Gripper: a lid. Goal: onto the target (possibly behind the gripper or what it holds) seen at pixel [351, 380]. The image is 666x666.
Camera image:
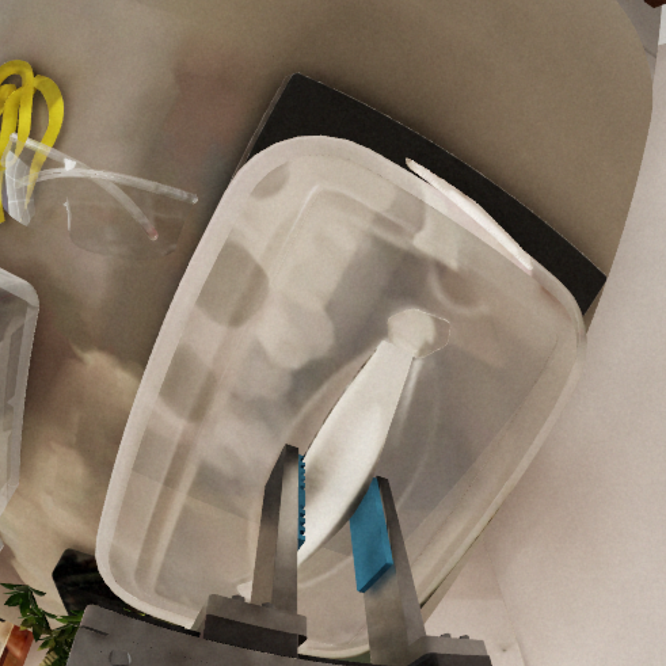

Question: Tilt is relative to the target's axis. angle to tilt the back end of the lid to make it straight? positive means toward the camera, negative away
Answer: -7.3°

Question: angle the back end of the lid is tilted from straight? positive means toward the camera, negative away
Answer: +7.3°

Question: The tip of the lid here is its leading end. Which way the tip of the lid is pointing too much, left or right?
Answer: It points too much to the left.

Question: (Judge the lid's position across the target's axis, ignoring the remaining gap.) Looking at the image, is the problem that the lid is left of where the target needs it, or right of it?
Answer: It's left of it.

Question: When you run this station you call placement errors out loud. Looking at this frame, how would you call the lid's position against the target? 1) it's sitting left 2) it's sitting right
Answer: 1

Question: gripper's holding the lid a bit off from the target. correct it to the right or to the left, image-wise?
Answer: to the right

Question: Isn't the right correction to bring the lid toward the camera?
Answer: Yes
